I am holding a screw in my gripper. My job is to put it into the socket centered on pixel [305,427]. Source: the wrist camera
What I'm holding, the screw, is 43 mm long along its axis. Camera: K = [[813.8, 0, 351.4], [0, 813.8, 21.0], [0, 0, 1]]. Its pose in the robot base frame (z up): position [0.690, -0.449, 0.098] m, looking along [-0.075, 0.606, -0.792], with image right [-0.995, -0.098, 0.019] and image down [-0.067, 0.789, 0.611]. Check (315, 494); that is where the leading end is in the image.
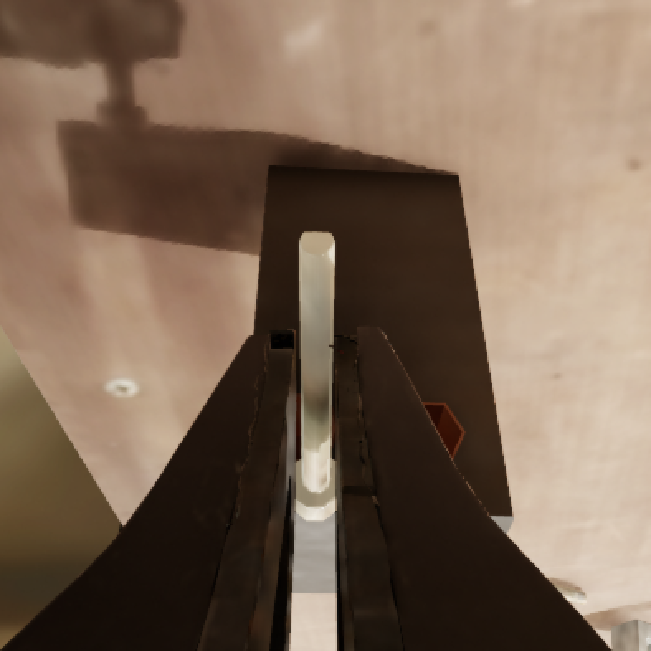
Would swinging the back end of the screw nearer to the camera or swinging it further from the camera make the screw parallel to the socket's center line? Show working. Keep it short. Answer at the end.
Leading end at (315, 494)
30 mm back along its center line: (317, 332)
If it were straight, that would be at (337, 363)
The difference has a component of 29.8 px further from the camera
At about 9.06 px/mm, that's 29.8 / 9.06 = 3.3 mm
Its back end leans asin(3.3 / 30) = 6° that way, so its leading end points nearer to the camera
Final answer: nearer

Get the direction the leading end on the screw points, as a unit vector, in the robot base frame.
[-0.07, 0.99, 0.12]

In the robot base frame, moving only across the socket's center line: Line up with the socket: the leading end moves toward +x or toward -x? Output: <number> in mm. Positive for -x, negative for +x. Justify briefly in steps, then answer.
Move to the right ≈ -2.6 mm, along [-0.99, 0.00, 0.13]
Move further from the camera ≈ 8.3 mm, along [-0.13, 0.00, -0.99]
x: -2.6 × -0.99 + 8.3 × -0.13 = 1.5 mm
Final answer: -1.5

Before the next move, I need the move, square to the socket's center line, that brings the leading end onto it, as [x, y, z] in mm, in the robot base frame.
[1.5, 0.0, -8.6]

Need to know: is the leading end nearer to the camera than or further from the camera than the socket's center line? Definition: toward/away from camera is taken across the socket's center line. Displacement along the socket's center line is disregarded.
nearer

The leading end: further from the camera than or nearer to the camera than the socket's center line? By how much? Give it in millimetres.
8.3 mm nearer

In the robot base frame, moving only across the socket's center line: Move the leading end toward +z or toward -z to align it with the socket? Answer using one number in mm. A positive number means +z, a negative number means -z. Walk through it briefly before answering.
Move to the right ≈ -2.6 mm, along [-0.99, 0.00, 0.13]
Move further from the camera ≈ 8.3 mm, along [-0.13, 0.00, -0.99]
z: -2.6 × 0.13 + 8.3 × -0.99 = -8.6 mm
Final answer: -8.6

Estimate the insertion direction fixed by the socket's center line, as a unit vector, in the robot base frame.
[0.00, 1.00, 0.00]

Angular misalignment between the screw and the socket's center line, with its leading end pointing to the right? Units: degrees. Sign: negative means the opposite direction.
5

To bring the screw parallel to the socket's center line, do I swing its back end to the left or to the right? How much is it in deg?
5° right

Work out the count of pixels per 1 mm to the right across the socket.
7.6

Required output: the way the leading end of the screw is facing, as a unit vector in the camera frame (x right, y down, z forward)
[-0.03, 0.86, 0.51]

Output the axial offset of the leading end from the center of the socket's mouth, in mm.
0.9

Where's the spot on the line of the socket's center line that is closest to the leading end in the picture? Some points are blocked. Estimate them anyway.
(305, 423)

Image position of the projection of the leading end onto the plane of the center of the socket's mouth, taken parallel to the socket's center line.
(315, 497)

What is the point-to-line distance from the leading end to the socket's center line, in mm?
8.7
